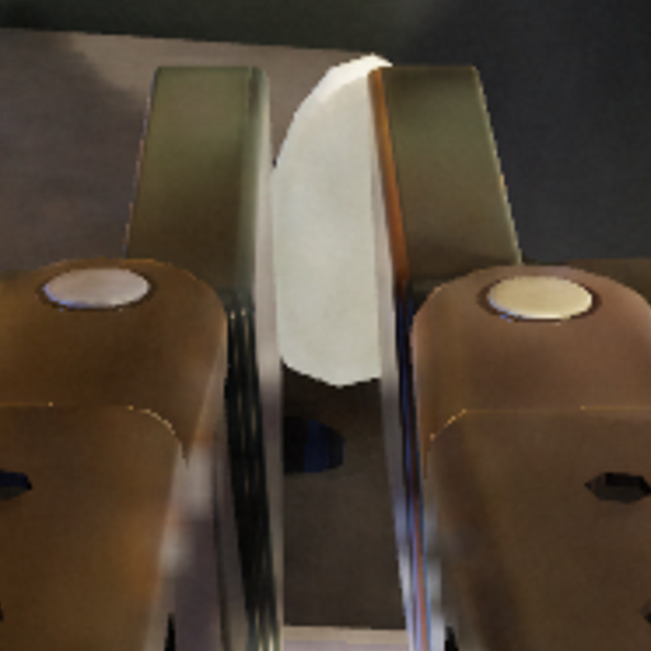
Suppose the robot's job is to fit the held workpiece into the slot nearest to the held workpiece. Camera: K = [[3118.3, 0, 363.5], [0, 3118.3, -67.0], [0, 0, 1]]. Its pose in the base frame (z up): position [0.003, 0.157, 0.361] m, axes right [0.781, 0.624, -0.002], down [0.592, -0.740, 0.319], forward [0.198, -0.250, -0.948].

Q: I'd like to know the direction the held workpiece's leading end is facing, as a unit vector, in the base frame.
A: [0.54, -0.83, 0.13]

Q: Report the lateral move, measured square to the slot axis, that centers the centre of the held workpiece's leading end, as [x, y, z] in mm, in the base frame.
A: [-6.3, -4.0, 3.3]

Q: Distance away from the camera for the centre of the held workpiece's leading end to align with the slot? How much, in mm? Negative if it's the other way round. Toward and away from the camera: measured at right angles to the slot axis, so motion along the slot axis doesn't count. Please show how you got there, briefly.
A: Leading end at [337, 384], slot at [210, 440]
Gap along the axis ≈ 2.9 mm
Pushed straight in, it lands at [332, 426]
Its miss has a component of 27.0 px further from the camera
Scale that way ≈ 7.72 px/mm
Offset = 27.0 / 7.72 = 3.5 mm
Final answer: -3.5

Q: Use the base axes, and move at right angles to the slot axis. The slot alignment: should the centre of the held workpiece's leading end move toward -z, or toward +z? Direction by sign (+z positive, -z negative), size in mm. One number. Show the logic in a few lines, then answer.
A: Move to the right ≈ -7.3 mm, along [0.84, 0.54, 0.02]
Move further from the camera ≈ -3.5 mm, along [0.02, 0.01, -1.00]
z: -7.3 × 0.02 + -3.5 × -1.0 = 3.4 mm
Final answer: 3.4

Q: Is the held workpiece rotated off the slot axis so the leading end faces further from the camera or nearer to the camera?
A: nearer

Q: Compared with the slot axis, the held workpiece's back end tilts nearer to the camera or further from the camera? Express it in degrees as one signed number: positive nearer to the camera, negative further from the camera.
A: -7

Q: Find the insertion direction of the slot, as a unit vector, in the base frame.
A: [0.54, -0.84, 0.00]

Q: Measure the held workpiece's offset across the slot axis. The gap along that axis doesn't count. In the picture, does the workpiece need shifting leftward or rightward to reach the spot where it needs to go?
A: It needs shifting leftward.
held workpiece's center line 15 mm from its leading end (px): [362, 148]
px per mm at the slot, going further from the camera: 7.9
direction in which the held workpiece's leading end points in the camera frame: [-0.10, 0.98, 0.19]
